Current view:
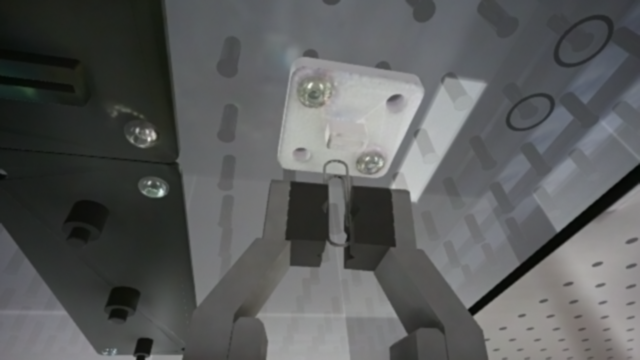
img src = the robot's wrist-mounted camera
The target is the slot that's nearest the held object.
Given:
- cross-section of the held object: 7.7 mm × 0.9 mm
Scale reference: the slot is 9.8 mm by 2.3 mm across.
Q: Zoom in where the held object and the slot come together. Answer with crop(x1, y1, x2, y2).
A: crop(260, 90, 410, 240)
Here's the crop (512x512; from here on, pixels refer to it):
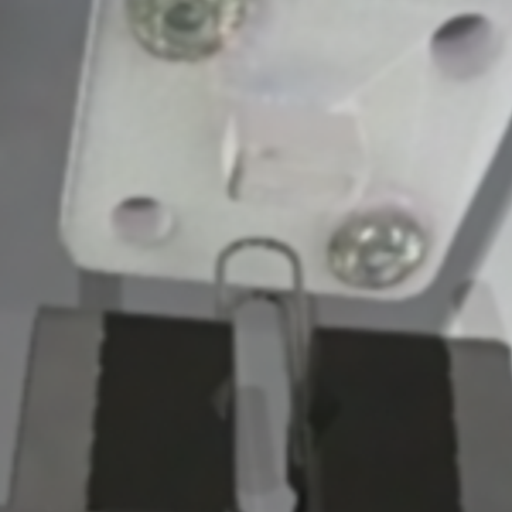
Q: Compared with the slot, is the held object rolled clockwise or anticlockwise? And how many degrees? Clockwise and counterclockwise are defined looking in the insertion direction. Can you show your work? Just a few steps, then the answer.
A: Across its leading end, its midline runs from [226, 239] to [289, 239]
Matched to the slot, that would run from [227, 233] to [288, 244]
So it's rolled about 12° anticlockwise
=> anticlockwise, 12°
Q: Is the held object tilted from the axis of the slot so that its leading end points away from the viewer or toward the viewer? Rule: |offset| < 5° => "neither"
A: away
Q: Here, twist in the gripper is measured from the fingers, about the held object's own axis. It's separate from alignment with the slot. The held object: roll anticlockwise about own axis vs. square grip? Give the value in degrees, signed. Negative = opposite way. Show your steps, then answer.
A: Across its leading end, its midline runs from [226, 239] to [289, 239]
Square in the fingers, that would run from [226, 236] to [289, 241]
So it's rolled about 6° anticlockwise
=> 6
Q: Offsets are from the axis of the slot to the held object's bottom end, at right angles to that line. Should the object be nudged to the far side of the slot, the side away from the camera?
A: No
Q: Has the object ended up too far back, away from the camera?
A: Yes
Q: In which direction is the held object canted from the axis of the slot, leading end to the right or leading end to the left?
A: right
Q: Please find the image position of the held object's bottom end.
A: [257, 239]
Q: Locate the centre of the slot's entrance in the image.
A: [299, 180]
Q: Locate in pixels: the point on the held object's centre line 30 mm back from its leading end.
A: [265, 486]
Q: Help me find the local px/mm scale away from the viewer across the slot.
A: 8.3
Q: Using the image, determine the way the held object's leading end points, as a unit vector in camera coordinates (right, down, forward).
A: [0.02, -0.64, 0.77]
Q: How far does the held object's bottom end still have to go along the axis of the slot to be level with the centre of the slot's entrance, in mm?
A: 2.7 mm
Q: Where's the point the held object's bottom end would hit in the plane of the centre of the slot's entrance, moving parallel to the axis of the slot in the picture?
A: [255, 219]
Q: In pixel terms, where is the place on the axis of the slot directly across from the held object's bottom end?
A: [302, 200]
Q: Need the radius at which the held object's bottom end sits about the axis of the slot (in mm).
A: 5.9 mm
